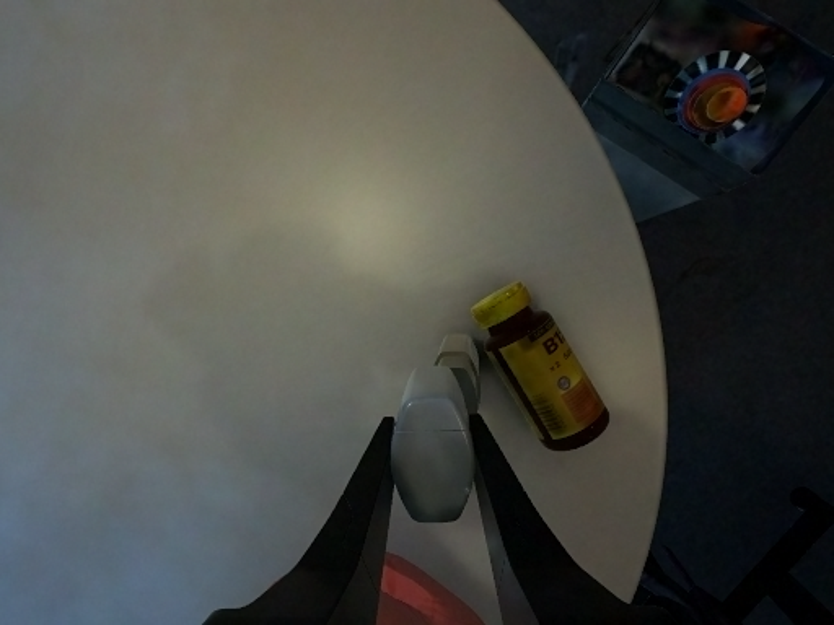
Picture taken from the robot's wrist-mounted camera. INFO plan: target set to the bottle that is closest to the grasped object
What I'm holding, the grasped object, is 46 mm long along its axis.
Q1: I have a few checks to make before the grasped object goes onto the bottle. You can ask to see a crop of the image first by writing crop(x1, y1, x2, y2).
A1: crop(380, 330, 550, 500)
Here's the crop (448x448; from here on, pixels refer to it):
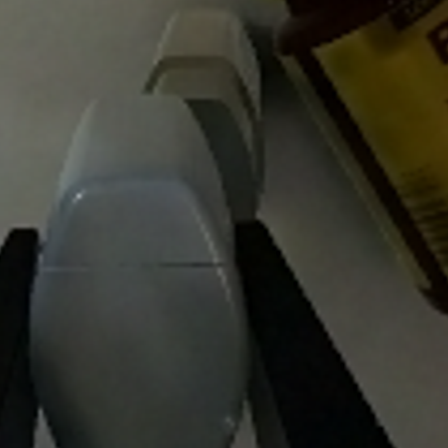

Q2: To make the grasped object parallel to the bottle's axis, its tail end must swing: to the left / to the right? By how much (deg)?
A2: left, 4°

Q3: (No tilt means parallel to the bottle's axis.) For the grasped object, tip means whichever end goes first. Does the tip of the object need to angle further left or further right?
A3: Further right

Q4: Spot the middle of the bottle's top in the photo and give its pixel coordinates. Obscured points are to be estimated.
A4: [193, 201]

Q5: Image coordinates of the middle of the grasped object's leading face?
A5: [142, 222]

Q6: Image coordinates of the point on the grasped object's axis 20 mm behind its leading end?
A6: [141, 269]

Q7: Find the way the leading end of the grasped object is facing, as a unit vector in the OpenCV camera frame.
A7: [0.05, -0.10, 0.99]

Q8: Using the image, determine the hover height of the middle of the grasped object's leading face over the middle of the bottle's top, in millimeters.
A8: 19.5 mm

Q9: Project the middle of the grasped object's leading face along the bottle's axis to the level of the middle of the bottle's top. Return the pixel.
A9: [151, 185]
